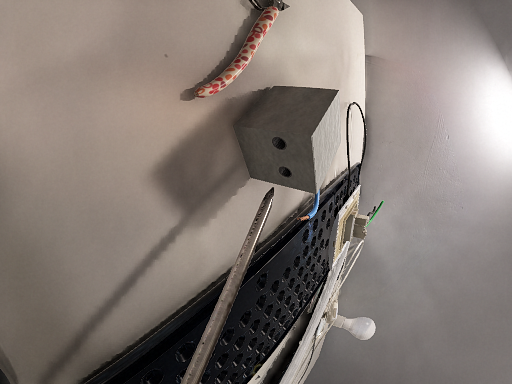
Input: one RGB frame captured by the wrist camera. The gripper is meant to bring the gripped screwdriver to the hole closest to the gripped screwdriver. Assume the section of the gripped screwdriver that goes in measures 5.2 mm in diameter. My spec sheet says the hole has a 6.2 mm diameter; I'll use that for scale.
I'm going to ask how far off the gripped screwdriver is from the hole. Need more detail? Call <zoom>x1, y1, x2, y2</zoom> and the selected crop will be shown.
<zoom>220, 150, 320, 250</zoom>
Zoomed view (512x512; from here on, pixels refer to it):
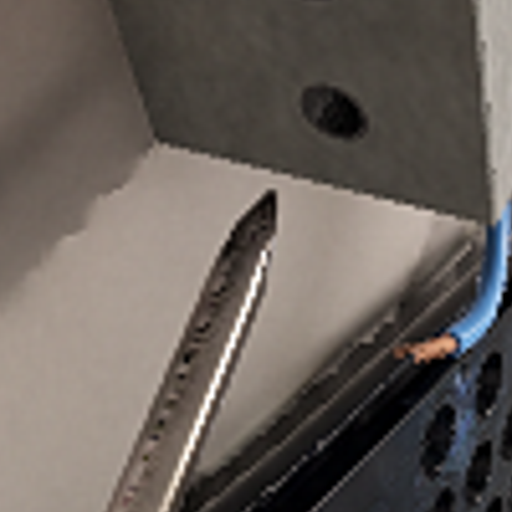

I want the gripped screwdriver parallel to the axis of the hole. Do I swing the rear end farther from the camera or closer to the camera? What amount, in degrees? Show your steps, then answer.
If it were straight, the gripped screwdriver would be seen about 56° from end-on
It's seen about 45° from end-on
Its rear end leans 56 - 45 = 11° closer to the camera, so its leading end points farther from the camera
Answer: Farther, 11°

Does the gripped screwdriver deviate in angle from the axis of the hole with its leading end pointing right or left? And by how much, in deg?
Left, 8°
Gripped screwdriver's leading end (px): (272, 195)
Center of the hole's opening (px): (333, 113)
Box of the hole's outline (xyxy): [306, 89, 361, 135]
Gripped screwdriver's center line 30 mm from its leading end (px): (167, 451)
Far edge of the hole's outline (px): (323, 129)
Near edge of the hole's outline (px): (344, 96)
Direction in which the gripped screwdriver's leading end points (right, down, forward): [0.32, -0.67, 0.67]
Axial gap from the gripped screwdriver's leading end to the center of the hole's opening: 12.7 mm
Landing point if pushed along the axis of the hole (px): (330, 105)
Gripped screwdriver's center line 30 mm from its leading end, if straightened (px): (105, 453)
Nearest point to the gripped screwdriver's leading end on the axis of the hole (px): (276, 203)
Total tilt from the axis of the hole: 14°
